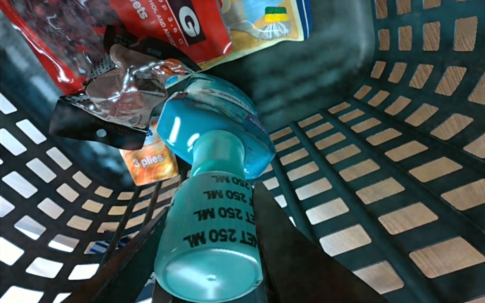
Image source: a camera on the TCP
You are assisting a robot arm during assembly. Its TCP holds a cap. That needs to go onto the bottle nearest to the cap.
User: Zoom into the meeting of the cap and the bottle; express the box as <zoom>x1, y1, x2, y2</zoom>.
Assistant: <zoom>130, 113, 320, 303</zoom>
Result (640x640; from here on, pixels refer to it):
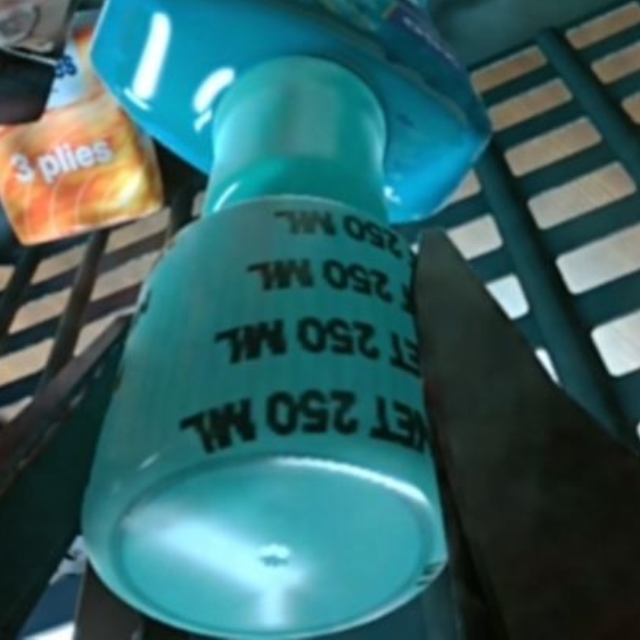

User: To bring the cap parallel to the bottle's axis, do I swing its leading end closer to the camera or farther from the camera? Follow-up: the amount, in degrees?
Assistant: farther, 2°

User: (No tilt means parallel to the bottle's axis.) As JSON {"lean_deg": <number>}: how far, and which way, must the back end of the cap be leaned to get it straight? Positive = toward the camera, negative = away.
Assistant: {"lean_deg": 2}

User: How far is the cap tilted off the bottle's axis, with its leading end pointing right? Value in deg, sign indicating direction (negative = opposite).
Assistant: +1

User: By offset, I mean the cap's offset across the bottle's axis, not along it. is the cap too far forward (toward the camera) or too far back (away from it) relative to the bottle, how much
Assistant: too far back, 2.6 mm

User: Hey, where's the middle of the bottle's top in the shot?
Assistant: (295, 245)

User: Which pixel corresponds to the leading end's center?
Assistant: (291, 305)

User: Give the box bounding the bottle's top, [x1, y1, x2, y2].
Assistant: [197, 162, 390, 318]

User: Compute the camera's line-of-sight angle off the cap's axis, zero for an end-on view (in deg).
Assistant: 44°

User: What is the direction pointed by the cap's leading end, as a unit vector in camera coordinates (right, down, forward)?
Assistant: [-0.06, -0.49, 0.87]

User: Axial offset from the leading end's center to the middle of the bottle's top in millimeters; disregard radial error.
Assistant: 8.1 mm

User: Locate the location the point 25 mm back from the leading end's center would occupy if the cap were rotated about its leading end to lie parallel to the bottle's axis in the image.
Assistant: (281, 508)

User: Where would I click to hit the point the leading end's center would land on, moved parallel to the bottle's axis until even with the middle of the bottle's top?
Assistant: (293, 261)
